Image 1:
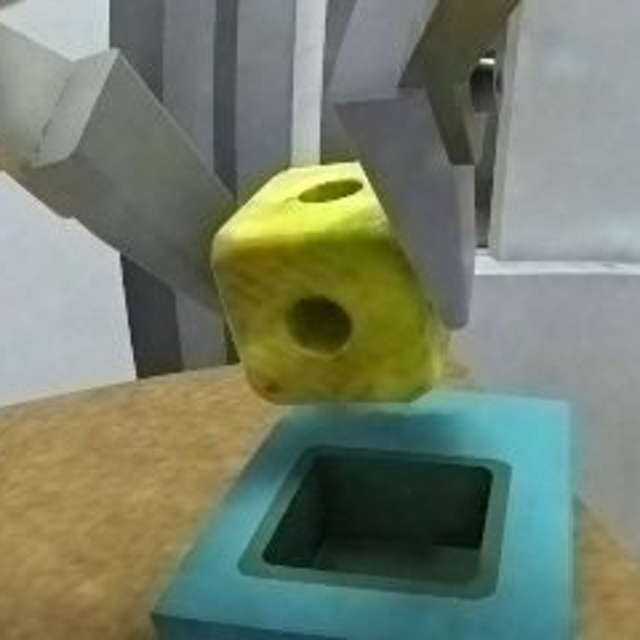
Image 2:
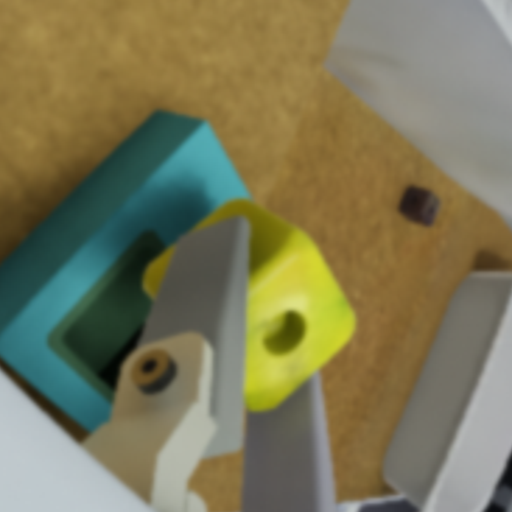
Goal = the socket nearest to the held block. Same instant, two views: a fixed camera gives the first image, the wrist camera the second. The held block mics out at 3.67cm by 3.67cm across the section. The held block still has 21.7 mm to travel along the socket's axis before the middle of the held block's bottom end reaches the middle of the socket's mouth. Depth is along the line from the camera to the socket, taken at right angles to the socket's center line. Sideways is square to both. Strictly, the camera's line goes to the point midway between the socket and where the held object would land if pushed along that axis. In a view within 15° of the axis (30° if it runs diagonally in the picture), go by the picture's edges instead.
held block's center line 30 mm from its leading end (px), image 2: [271, 322]
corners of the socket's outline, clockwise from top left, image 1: [318, 453], [494, 467], [475, 585], [256, 563]
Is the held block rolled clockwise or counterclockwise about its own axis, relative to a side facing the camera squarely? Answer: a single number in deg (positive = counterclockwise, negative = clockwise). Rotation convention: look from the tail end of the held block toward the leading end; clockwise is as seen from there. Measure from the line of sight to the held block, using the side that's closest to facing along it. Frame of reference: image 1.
-21
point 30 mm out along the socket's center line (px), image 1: [381, 364]
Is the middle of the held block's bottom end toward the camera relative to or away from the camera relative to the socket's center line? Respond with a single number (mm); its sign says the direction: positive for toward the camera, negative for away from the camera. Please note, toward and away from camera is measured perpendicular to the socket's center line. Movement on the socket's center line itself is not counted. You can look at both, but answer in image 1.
-24.7
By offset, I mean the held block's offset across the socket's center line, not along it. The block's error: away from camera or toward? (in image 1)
Away from the camera.
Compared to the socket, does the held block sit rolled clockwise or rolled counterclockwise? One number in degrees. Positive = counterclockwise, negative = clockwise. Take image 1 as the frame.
-1
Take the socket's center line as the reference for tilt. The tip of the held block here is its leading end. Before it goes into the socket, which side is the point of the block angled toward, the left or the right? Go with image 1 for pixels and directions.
It's angled toward the right.
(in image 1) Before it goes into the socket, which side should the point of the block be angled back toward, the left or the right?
It should be angled back toward the left.
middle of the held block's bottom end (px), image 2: [217, 276]
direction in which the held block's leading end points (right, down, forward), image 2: [-0.52, -0.30, 0.80]
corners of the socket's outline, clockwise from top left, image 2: [147, 241], [206, 317], [130, 406], [58, 338]
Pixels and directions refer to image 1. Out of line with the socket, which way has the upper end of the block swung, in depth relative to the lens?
Toward the lens
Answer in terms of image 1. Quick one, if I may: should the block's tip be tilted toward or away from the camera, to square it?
Toward
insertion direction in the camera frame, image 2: [-0.70, -0.24, 0.67]
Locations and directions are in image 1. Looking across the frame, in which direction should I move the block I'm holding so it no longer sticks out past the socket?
To the right.
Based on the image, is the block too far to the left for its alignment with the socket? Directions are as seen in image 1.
Yes
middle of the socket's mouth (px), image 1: [385, 510]
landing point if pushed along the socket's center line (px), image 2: [172, 254]
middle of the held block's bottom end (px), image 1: [363, 356]
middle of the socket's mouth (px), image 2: [137, 327]
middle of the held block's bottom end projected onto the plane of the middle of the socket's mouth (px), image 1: [366, 448]
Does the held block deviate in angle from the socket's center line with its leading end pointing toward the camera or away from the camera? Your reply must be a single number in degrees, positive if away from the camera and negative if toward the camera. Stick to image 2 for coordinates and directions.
10
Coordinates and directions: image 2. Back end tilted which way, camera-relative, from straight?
Toward the camera.
